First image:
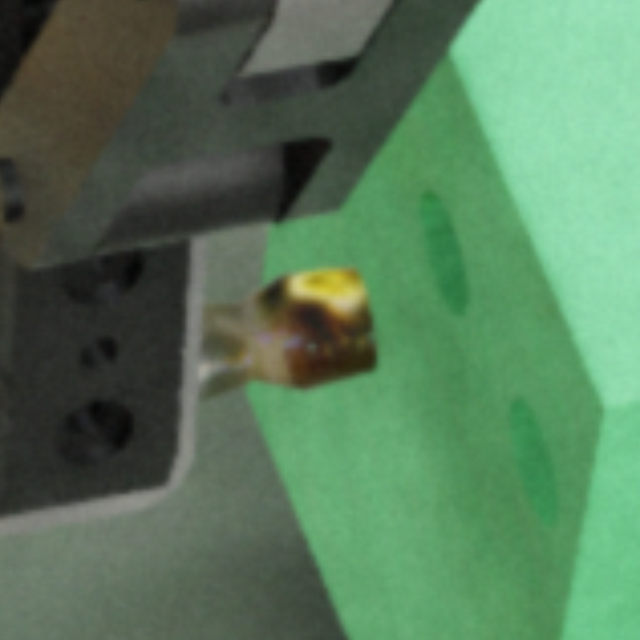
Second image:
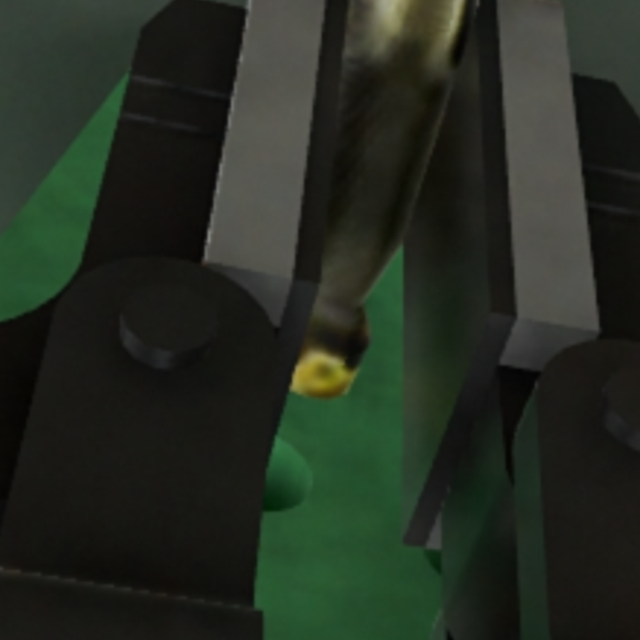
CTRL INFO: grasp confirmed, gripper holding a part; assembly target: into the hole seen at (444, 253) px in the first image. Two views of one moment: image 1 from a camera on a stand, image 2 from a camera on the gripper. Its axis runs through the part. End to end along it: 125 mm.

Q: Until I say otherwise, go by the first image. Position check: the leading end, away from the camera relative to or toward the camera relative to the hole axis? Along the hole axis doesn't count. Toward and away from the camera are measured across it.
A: Away

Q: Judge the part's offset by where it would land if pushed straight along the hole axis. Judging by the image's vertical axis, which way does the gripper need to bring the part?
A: Up

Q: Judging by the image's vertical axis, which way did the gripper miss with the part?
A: Down

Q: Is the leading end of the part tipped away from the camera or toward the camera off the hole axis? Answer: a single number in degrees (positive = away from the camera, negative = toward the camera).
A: 1
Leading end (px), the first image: (371, 317)
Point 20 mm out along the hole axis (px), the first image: (203, 307)
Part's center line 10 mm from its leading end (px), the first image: (251, 340)
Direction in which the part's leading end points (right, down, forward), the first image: [0.93, -0.17, 0.32]
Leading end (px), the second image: (302, 372)
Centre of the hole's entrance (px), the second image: (250, 468)
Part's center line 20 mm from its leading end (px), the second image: (351, 199)
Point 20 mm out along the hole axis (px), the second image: (296, 294)
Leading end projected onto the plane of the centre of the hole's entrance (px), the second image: (291, 411)
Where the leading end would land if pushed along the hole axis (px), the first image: (429, 303)

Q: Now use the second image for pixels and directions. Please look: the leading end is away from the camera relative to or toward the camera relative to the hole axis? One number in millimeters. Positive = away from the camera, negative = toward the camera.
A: 8

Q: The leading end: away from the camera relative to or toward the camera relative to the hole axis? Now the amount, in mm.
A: 8 mm away
